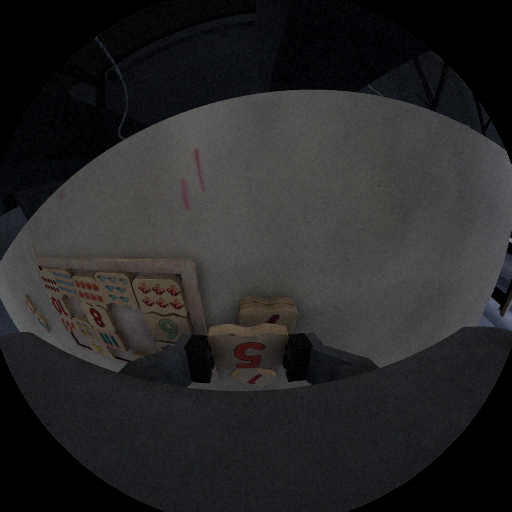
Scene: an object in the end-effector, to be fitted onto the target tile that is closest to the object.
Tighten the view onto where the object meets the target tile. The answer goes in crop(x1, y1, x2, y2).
crop(140, 240, 330, 430)
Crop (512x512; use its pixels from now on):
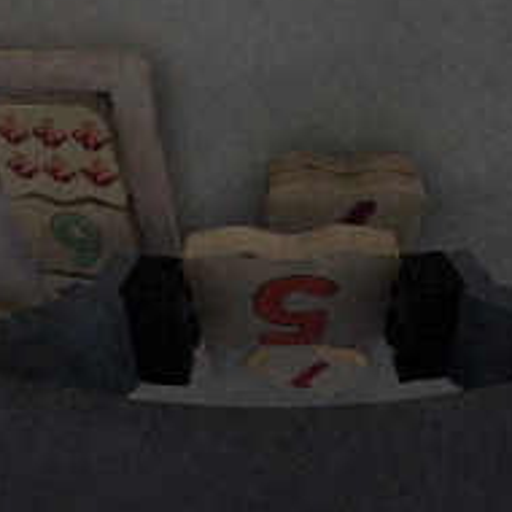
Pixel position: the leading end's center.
(291, 280)
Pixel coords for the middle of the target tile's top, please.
(343, 231)
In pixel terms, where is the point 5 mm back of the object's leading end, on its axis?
(291, 301)
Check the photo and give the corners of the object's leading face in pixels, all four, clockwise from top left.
(182, 223), (397, 220), (381, 319), (203, 322)
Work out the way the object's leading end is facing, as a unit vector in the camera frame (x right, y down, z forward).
[-0.05, -0.38, 0.92]
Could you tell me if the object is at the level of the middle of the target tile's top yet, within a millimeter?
No
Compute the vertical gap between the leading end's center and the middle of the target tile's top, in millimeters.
24 mm
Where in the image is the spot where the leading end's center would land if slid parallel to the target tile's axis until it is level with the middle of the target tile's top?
(292, 194)
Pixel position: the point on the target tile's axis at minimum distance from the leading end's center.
(352, 315)
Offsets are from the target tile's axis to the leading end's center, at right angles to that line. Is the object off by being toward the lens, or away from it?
Toward the lens, 12 mm.
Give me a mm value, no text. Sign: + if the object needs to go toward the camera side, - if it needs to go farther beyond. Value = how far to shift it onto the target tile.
-12
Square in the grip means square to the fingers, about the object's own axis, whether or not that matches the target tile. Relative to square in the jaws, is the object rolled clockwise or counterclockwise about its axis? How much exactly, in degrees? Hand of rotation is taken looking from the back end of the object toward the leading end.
0 degrees
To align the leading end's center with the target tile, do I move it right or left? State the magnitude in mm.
Right, 11 mm
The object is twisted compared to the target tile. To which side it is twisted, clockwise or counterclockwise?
Counterclockwise
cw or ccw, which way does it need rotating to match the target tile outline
cw
